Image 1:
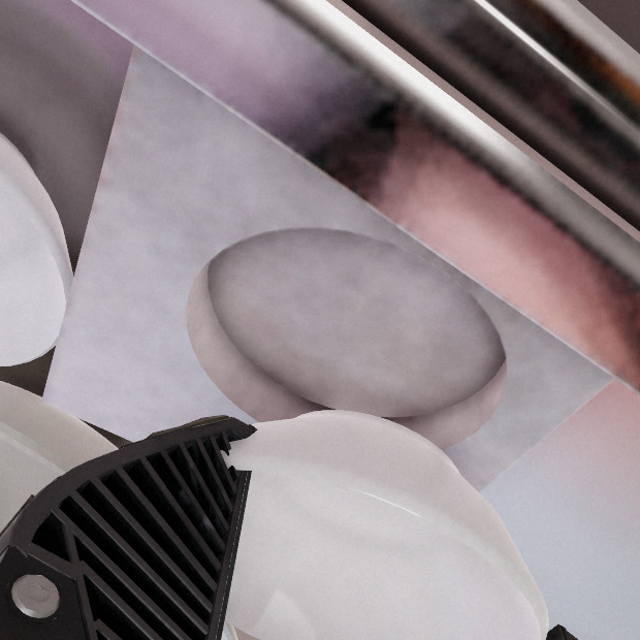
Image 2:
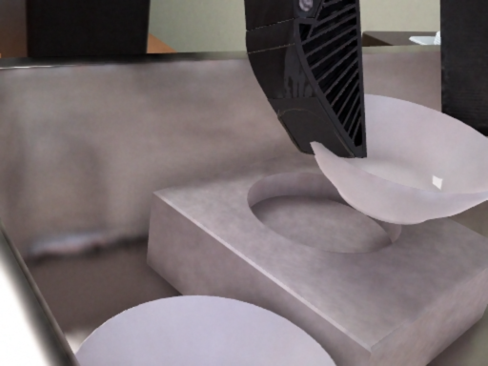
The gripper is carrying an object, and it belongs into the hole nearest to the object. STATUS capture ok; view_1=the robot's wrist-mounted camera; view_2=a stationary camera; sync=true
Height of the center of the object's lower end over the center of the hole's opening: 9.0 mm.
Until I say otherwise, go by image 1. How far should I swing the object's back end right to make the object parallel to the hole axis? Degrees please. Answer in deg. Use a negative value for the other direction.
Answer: 3
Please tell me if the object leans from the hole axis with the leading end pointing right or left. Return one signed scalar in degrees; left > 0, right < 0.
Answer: -3
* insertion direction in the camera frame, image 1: [0.20, -0.69, 0.70]
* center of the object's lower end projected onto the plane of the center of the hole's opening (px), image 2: [378, 216]
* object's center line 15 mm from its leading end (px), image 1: [344, 543]
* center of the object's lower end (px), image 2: [384, 194]
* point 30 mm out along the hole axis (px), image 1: [295, 502]
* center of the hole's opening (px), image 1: [342, 358]
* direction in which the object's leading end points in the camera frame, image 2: [-0.17, 0.84, 0.52]
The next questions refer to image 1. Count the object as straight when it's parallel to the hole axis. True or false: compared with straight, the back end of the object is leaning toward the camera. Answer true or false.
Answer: false
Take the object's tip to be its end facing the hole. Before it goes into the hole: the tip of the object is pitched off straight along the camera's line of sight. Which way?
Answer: Toward the lens
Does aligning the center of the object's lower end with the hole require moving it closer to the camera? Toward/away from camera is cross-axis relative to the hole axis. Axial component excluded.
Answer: yes
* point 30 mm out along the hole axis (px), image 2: [341, 133]
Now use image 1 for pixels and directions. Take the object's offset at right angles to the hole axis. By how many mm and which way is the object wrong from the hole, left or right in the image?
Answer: 10.1 mm right
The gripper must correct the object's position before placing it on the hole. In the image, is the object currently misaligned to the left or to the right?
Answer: To the right
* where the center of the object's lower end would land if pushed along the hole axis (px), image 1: [378, 432]
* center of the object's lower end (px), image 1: [368, 470]
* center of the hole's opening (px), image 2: [323, 207]
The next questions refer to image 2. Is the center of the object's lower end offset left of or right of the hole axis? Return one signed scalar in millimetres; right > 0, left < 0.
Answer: 19.9
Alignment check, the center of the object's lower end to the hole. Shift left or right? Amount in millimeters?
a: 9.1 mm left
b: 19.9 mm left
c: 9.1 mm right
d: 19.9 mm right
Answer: b
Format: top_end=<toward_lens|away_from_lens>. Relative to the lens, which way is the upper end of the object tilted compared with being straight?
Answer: top_end=toward_lens
